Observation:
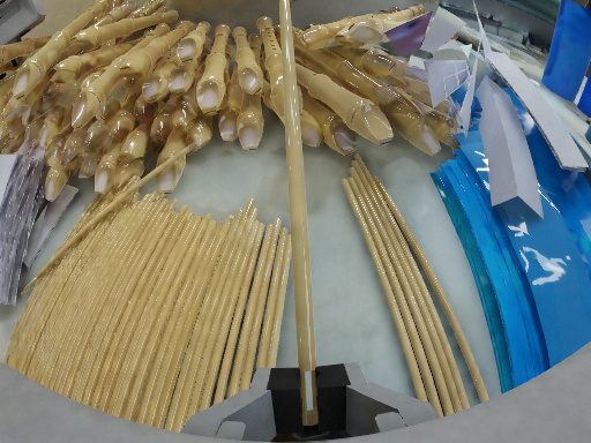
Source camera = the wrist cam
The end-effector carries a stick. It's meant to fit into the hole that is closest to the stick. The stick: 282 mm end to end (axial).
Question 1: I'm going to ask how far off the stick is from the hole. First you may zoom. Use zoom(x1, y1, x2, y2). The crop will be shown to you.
zoom(240, 323, 360, 443)
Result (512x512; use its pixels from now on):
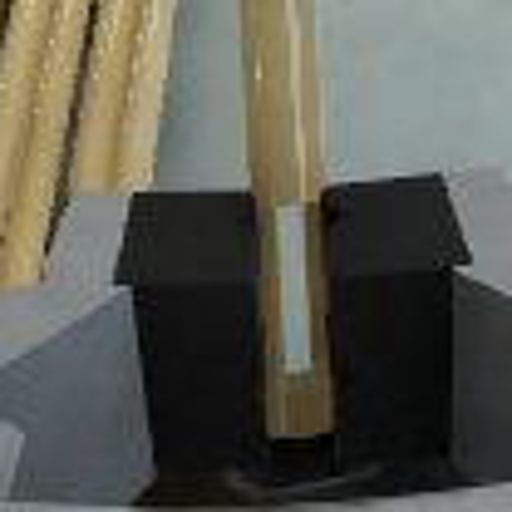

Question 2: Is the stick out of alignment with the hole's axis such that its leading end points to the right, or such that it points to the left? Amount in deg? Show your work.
Leading end at (301, 427)
30 mm back along its center line: (282, 98)
If it were straight, that would be at (250, 108)
The difference has a component of 33.2 px to the right
At about 13.26 px/mm, that's 33.2 / 13.26 = 2.5 mm
Its rear end leans asin(2.5 / 30) = 5° that way, so its leading end points to the left
Answer: left, 5°

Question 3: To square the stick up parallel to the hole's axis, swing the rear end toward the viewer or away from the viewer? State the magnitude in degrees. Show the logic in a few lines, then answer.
If it were straight, the stick would be seen about 55° from end-on
It's seen about 59° from end-on
Its rear end leans 59 - 55 = 4° away from the viewer, so its leading end points toward the viewer
Answer: toward, 4°

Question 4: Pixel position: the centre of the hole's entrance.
(304, 451)

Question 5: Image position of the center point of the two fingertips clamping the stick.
(291, 249)

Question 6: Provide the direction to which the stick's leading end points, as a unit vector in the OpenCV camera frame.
[0.06, 0.97, -0.23]

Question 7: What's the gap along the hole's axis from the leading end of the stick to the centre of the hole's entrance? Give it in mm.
4.1 mm

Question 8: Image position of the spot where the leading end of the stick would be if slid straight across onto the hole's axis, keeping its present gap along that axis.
(298, 415)

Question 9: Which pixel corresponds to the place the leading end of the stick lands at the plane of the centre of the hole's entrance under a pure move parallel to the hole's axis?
(307, 463)
